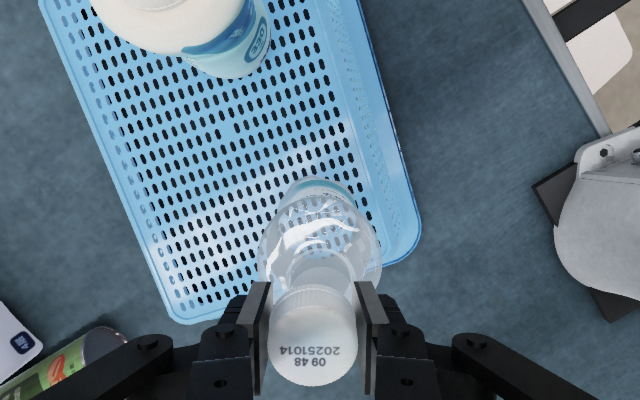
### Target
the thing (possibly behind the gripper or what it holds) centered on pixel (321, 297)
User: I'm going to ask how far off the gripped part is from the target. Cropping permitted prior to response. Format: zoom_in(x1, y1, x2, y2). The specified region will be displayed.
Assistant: zoom_in(190, 190, 370, 370)
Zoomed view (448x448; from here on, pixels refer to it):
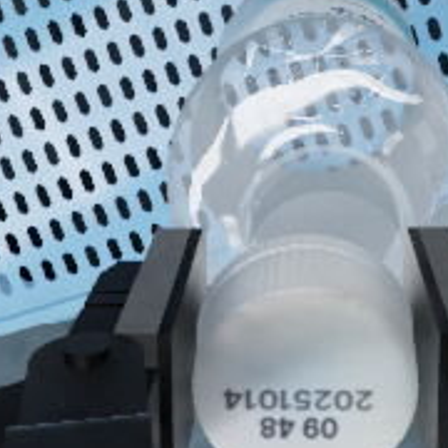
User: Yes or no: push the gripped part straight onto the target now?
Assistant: No. Tilt the gripped part's tail end 4° to the near side, pivoting on its leading end. Move the gripped part 3.3 mm right and 3.2 mm to the near side. Then guide it straight on.
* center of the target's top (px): (326, 268)
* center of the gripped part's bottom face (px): (305, 333)
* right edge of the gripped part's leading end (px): (414, 330)
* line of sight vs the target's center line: 23°
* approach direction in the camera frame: [-0.02, -0.18, 0.98]
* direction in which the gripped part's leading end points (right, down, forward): [-0.01, -0.24, 0.97]
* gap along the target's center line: 14.6 mm
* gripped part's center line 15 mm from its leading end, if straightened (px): (305, 388)
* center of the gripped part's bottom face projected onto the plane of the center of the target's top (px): (305, 288)
